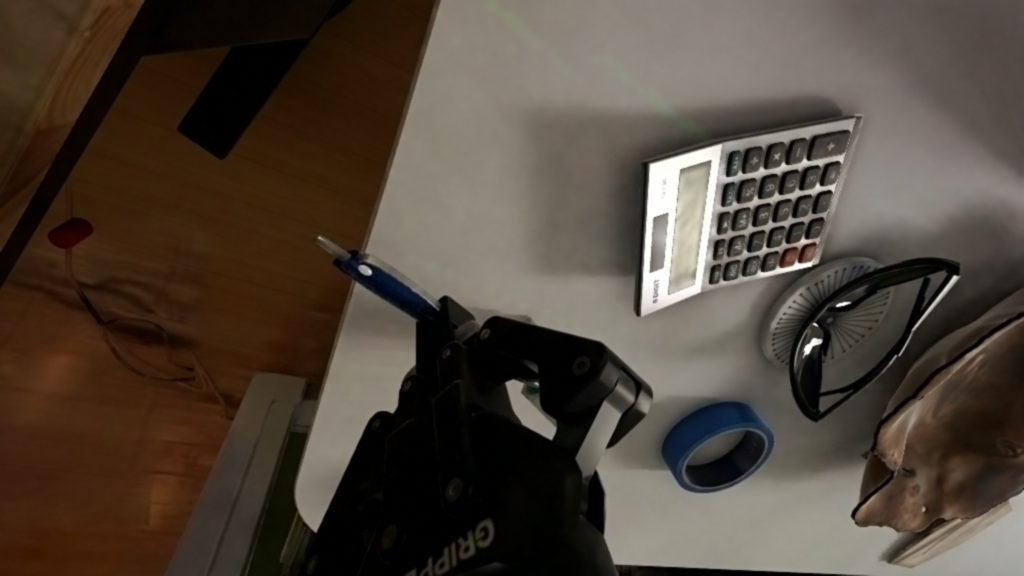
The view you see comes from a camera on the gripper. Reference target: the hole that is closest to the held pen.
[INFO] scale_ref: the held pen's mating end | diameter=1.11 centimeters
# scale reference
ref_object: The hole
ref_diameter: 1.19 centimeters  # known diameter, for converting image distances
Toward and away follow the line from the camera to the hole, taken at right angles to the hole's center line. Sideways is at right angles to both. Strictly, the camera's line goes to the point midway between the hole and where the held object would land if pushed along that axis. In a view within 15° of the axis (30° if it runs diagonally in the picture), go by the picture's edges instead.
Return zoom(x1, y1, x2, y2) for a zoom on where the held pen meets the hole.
zoom(480, 350, 580, 450)
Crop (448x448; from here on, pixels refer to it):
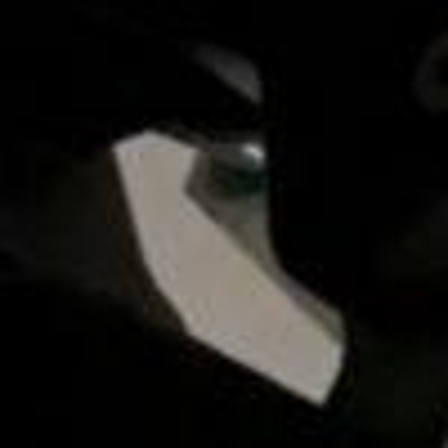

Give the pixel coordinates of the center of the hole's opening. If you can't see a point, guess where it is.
(251, 154)

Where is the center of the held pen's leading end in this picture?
(266, 163)

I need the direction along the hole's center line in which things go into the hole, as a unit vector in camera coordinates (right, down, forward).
[0.54, 0.66, 0.53]

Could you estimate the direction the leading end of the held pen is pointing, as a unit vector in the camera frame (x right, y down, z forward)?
[0.64, 0.52, 0.57]

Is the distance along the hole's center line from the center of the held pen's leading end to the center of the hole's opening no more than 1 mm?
Yes

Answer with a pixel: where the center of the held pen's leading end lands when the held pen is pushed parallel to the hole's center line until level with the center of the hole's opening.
(268, 165)

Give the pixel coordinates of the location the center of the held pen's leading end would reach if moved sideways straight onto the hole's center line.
(249, 152)

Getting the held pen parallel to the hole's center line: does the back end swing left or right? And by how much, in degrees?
10° right

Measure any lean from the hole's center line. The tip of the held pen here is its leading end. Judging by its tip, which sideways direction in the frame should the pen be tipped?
Left

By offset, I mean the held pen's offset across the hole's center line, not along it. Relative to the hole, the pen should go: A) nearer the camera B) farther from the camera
B
